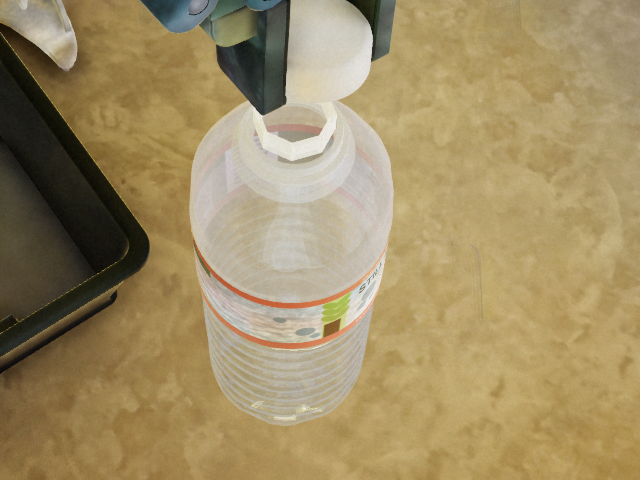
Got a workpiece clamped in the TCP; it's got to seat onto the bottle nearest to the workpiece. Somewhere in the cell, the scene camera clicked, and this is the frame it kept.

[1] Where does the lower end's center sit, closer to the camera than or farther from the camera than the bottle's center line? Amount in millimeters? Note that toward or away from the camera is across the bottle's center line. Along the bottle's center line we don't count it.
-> closer, 4.4 mm

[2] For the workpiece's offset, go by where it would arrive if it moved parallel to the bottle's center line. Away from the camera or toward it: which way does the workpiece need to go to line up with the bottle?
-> away

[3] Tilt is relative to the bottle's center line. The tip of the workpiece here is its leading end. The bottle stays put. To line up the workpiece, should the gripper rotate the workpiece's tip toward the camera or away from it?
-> Rotate the tip 7° away from the camera.

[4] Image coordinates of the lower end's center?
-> [314, 60]

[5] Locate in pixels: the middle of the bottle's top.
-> [295, 111]

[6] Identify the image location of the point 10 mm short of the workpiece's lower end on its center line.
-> [316, 32]

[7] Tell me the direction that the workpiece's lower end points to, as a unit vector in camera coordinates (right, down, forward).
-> [-0.05, 0.56, 0.83]

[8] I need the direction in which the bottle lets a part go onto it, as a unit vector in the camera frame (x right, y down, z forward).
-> [-0.04, 0.44, 0.89]

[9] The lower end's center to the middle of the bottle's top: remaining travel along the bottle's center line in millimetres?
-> 31.1 mm

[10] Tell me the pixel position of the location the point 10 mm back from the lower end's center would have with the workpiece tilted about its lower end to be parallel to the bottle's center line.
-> [315, 37]

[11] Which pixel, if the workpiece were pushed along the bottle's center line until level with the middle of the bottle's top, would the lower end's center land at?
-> [310, 125]

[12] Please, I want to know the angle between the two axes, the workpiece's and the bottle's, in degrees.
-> 7°
